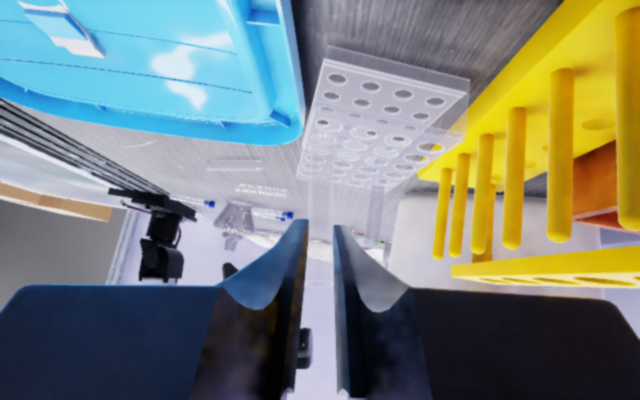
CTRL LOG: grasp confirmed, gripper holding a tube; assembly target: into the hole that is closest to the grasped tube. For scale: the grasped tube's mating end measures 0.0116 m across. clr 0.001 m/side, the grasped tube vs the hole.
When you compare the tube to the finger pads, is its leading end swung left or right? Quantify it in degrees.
0°

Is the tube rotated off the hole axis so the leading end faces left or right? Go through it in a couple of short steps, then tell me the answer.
Leading end at (322,132)
50 mm back along its center line: (320,221)
If it were straight, that would be at (305,227)
The difference has a component of 13.2 px right
At about 2.14 px/mm, that's 13.2 / 2.14 = 6.2 mm
Its back end leans asin(6.2 / 50) = 7° that way, so its leading end points left
So: Left

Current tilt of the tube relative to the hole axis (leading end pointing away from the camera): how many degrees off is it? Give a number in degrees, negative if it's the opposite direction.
+16
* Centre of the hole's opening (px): (329,126)
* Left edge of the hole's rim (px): (316,123)
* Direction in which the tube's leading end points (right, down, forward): [0.02, -0.88, 0.47]
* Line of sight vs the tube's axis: 51°
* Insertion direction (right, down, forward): [0.17, -0.96, 0.22]
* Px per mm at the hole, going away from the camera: 0.8
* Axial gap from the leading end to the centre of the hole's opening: 4.5 mm
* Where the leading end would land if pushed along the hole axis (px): (324,124)
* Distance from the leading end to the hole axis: 2.8 mm
